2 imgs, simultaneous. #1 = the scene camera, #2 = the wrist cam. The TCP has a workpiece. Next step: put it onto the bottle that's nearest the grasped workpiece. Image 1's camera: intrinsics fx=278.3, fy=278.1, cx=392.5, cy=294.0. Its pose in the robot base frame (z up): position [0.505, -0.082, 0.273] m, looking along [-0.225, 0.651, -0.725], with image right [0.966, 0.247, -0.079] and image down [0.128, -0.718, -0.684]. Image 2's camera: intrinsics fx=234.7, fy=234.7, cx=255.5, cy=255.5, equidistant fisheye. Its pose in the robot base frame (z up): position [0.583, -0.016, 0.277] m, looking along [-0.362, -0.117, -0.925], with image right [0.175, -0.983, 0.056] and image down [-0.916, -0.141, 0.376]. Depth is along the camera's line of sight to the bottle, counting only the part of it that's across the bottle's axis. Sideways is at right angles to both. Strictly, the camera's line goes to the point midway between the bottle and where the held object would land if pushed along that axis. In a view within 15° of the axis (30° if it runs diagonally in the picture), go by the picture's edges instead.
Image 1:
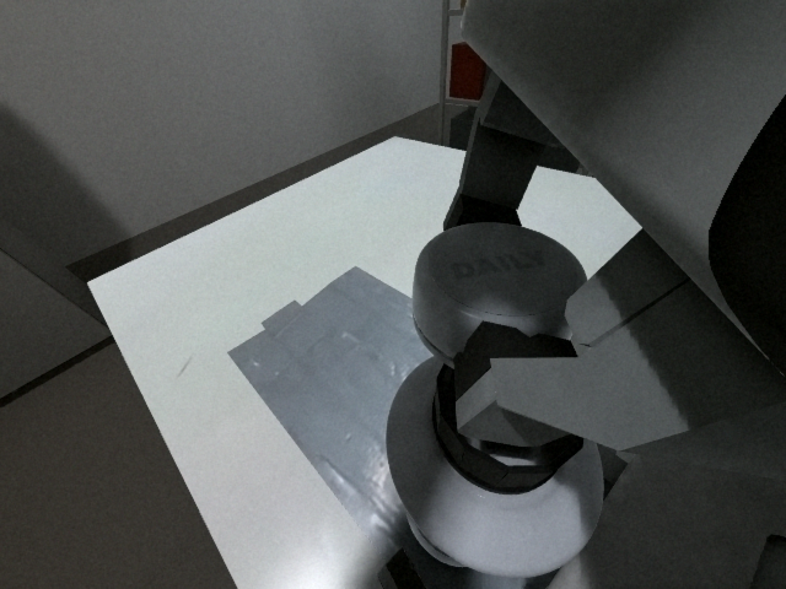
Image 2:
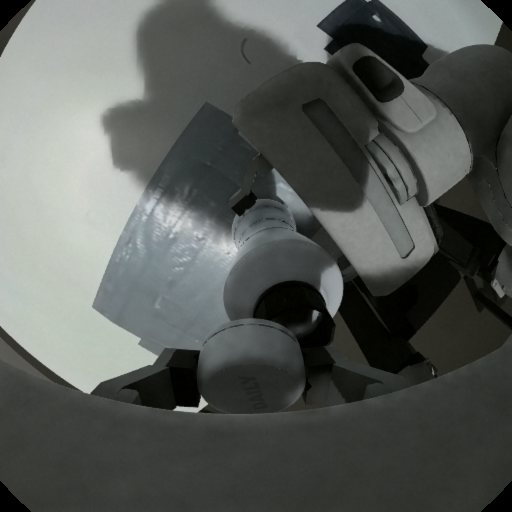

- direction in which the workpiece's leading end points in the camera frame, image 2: [-0.04, -0.37, 0.93]
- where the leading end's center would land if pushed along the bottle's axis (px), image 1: (481, 327)
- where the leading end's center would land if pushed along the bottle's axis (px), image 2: (250, 346)
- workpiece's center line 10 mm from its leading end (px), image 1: (491, 289)
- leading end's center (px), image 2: (250, 356)
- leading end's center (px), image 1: (484, 314)
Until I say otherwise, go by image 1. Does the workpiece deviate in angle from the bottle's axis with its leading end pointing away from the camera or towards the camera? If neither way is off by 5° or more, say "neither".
neither
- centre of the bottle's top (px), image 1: (507, 393)
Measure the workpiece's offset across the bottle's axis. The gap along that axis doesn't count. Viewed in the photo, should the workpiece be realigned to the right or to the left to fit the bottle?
Right
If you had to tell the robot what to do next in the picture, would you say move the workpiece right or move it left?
I'd say move it right.
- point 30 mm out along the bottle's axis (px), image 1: (547, 316)
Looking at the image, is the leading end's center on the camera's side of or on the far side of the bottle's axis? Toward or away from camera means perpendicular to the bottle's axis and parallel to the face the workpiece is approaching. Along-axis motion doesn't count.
far side
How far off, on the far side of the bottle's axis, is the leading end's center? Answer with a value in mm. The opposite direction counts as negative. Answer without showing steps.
16.6
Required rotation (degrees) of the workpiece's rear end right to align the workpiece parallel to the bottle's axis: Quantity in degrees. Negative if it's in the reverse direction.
0
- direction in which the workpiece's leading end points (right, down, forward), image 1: [0.07, 0.70, 0.71]
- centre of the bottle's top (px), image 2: (297, 338)
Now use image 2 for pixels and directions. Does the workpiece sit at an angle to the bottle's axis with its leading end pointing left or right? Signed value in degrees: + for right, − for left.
1
